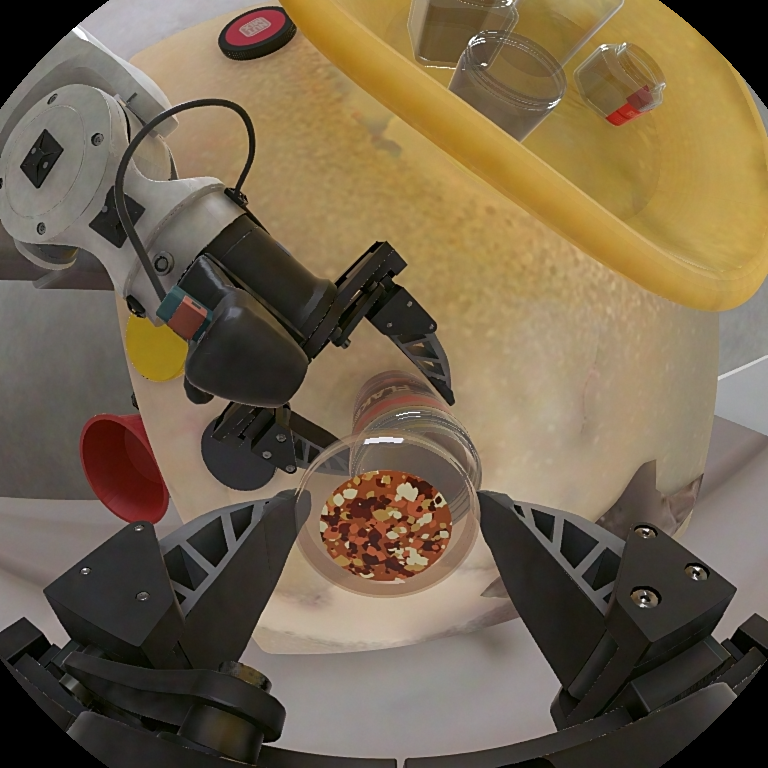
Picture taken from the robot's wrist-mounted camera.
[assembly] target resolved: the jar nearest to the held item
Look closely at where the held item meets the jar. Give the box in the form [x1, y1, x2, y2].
[260, 320, 590, 650]
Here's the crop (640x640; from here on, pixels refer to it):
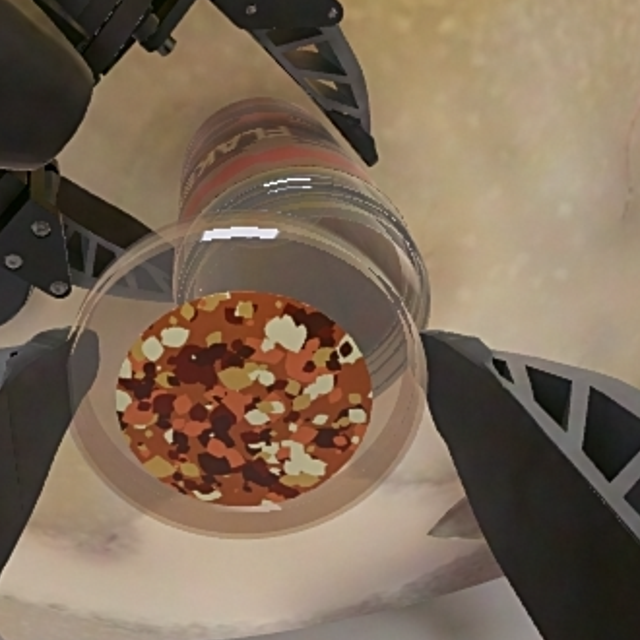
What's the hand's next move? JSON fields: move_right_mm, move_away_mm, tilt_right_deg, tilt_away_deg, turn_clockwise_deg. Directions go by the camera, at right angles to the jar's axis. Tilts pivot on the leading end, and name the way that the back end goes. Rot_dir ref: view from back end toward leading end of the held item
{"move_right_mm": 15.8, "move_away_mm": 7.9, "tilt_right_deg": 2, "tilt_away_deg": 7, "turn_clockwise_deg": 0}
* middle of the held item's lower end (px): [243, 377]
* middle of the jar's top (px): [311, 327]
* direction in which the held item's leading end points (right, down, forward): [0.00, -0.09, 1.00]
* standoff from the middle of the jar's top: 2.49 cm
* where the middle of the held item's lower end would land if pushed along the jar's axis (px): [236, 313]
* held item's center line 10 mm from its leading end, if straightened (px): [247, 408]
